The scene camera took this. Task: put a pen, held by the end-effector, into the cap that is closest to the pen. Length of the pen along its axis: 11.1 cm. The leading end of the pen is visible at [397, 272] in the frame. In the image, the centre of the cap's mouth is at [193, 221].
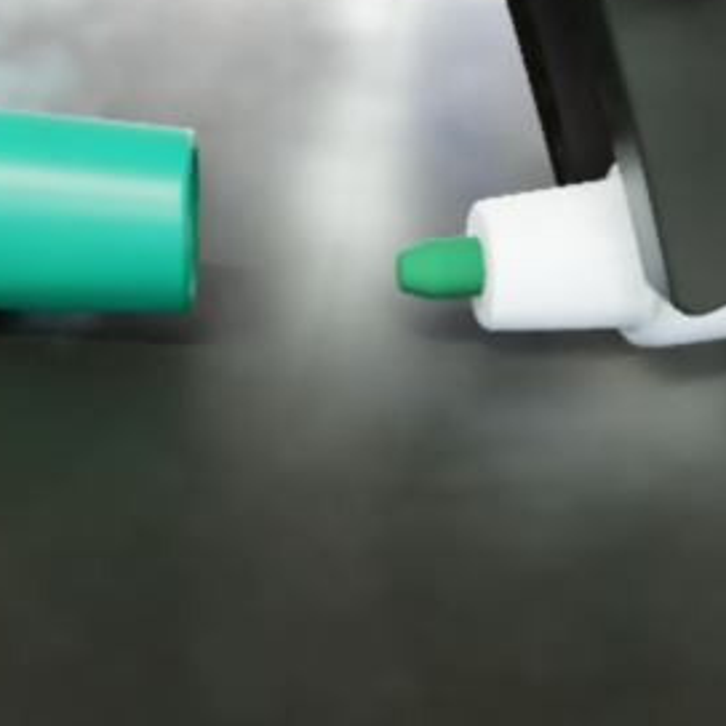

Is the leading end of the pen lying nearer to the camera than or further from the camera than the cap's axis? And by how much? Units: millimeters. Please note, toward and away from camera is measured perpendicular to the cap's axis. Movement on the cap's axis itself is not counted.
Unclear from this view: somewhere between 5.0 mm nearer and 8.0 mm further. A closer look or another angle would help.

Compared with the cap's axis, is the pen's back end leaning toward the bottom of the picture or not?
no

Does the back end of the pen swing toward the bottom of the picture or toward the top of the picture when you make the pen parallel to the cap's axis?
down

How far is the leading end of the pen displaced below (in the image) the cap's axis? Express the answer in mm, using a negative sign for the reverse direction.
3.9

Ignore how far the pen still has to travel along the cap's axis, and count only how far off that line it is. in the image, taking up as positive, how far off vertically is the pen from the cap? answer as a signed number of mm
-3.9 mm
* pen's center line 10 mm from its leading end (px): [512, 263]
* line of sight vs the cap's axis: 86°
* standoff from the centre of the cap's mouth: 17.4 mm
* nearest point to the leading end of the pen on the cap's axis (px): [393, 226]
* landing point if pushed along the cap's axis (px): [189, 266]
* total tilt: 5°
